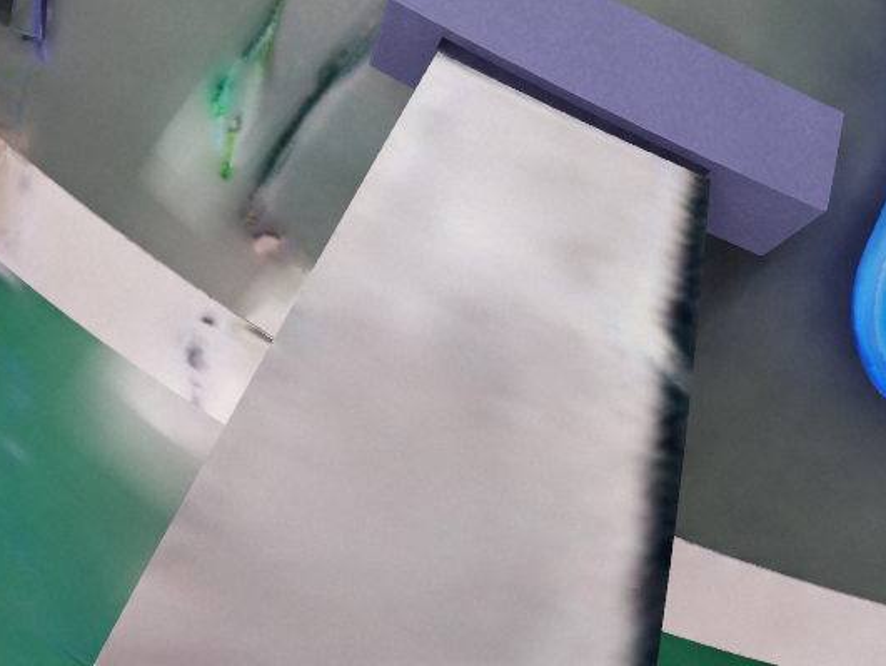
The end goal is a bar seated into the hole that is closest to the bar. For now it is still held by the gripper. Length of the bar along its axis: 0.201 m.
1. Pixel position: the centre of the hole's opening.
(573, 111)
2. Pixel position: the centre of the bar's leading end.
(572, 125)
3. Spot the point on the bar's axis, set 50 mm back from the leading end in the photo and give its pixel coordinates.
(530, 260)
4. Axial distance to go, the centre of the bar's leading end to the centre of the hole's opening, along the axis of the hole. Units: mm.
4 mm
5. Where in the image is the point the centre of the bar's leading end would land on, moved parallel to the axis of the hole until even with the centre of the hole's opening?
(577, 112)
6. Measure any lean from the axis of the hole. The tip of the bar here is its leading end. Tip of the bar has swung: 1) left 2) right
1
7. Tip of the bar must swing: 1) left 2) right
2
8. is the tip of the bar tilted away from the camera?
yes
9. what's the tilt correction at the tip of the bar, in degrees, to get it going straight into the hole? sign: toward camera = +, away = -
+19°
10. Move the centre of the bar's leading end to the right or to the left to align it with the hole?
left
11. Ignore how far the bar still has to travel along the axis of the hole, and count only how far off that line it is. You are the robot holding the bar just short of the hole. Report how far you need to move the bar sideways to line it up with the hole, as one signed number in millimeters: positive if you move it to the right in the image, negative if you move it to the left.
-1 mm
